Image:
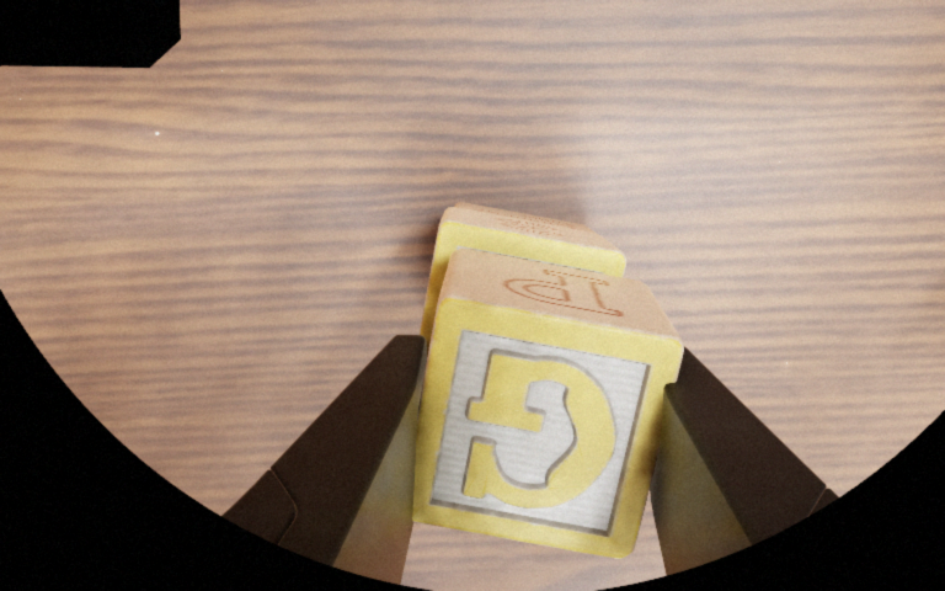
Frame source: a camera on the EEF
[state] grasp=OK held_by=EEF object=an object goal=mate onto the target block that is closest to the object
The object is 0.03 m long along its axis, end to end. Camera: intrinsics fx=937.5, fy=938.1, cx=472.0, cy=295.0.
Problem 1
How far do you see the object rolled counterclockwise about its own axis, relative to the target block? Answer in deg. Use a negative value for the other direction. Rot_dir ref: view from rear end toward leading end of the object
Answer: 0
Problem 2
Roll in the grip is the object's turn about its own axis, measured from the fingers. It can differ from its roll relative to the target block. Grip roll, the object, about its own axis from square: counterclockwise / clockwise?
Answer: clockwise
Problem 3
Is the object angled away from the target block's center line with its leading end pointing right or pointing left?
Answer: right
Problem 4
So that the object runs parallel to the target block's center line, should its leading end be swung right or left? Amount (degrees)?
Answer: left, 2°
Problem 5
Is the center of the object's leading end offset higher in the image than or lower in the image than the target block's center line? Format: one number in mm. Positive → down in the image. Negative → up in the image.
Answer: 3.6
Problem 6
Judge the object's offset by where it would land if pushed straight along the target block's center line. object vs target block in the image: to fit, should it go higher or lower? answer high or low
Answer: high
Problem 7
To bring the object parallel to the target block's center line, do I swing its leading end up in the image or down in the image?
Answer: down
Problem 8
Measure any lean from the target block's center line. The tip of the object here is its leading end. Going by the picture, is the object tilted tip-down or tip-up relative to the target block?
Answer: tip-up
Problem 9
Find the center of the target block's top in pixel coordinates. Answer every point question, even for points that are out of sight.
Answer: (516, 328)
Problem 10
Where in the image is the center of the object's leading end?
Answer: (531, 357)
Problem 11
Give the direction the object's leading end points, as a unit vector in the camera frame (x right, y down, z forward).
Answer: [0.03, -0.24, 0.97]
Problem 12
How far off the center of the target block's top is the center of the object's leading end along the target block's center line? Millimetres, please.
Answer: Hard to tell when looking along the axis: probably 0 to 15 mm. A look from the side would settle it.
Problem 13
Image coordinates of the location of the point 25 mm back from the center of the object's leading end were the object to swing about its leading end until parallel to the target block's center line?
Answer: (544, 402)
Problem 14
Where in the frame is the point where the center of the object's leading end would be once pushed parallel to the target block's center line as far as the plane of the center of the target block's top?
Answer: (530, 350)
